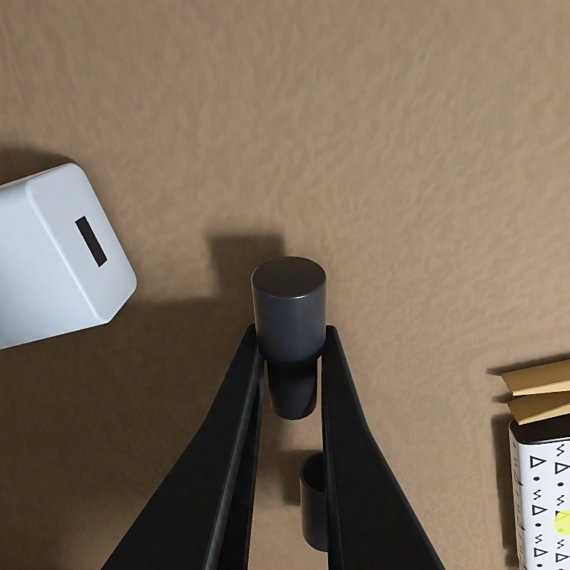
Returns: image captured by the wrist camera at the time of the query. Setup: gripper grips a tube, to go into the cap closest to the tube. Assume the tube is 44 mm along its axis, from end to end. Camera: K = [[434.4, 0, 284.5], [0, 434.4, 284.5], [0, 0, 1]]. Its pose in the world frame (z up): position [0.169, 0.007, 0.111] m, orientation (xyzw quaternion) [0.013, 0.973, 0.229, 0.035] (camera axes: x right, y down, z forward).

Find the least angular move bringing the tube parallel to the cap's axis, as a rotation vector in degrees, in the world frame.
[8, 0, 1]

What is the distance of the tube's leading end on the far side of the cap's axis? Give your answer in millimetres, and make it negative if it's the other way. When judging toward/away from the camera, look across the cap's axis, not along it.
-4.5

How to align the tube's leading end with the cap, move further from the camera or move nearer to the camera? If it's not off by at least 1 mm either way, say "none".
further

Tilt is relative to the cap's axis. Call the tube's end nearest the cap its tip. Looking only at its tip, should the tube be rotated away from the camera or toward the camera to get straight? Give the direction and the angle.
Toward the camera, 8°

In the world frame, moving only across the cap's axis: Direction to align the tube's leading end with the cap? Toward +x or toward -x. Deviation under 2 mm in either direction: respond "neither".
-x

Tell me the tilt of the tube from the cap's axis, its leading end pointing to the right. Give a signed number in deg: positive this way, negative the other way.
-1

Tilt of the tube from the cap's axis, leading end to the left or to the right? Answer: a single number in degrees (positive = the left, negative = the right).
1

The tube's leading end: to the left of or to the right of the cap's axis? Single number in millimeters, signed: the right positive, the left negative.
-9.6

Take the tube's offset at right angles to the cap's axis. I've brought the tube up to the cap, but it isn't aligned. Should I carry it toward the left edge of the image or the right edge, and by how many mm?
The right edge, 9.6 mm
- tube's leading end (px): (293, 400)
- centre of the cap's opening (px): (326, 472)
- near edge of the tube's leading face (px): (293, 420)
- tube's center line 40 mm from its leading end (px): (289, 287)
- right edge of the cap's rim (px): (349, 472)
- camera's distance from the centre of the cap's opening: 15.8 cm
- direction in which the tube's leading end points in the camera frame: [0.04, 0.82, 0.57]
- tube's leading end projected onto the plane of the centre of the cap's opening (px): (297, 483)
